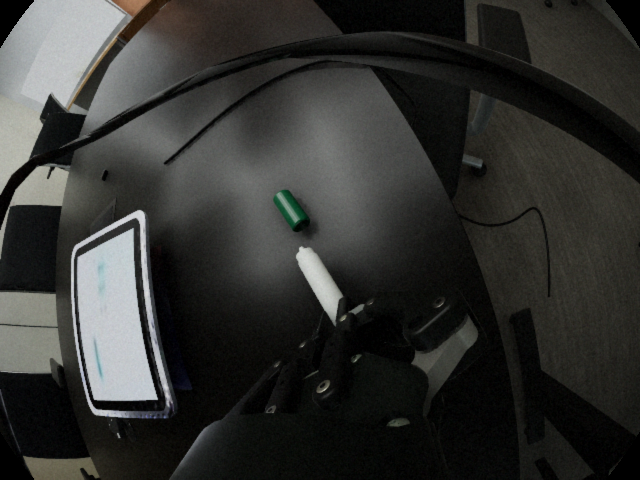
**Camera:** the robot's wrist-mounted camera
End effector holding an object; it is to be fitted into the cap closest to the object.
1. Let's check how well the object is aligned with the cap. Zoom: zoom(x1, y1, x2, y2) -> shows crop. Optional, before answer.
zoom(240, 210, 340, 310)
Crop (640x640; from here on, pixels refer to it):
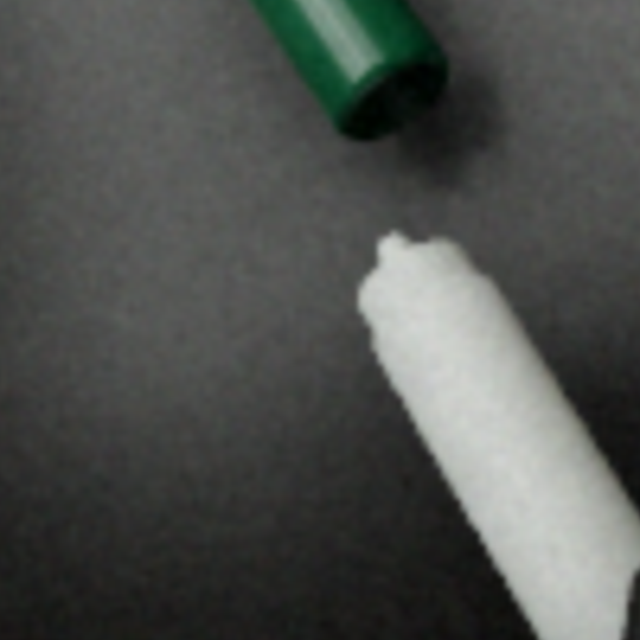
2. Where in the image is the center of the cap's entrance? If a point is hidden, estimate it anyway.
(397, 101)
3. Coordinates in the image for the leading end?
(387, 238)
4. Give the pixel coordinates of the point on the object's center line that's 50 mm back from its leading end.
(583, 566)
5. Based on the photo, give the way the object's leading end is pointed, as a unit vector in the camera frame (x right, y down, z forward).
[-0.48, -0.74, 0.48]
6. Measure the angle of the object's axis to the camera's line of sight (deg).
60°
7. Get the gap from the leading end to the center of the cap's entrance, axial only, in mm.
22.7 mm
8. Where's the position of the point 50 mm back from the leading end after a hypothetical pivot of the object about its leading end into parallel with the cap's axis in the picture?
(610, 563)
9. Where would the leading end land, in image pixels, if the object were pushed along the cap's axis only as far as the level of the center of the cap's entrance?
(298, 106)
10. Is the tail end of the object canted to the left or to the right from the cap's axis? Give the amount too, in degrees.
left, 3°
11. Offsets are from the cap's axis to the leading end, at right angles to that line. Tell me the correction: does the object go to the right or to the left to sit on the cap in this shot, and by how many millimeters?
To the right, 11.5 millimeters
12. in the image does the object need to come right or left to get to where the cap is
right
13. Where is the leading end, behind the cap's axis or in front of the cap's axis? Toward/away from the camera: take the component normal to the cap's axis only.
in front
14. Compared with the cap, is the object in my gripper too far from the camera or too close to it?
It's too close to the camera.
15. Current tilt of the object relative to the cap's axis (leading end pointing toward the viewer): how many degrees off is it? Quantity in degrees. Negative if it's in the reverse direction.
-7
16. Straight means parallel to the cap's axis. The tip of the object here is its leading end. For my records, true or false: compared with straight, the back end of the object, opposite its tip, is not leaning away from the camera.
True
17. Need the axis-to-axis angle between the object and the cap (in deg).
8°
